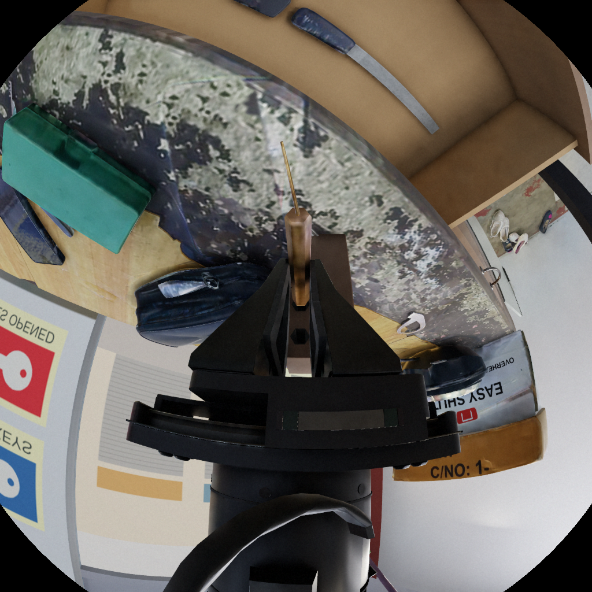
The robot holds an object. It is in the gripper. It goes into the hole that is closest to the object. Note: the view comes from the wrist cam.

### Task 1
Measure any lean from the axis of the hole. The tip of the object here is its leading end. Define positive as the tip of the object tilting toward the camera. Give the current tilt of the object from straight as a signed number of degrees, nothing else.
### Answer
-5
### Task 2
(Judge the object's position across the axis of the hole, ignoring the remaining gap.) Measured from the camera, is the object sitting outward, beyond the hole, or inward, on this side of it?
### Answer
Inward
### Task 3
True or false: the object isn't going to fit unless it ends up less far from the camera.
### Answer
False
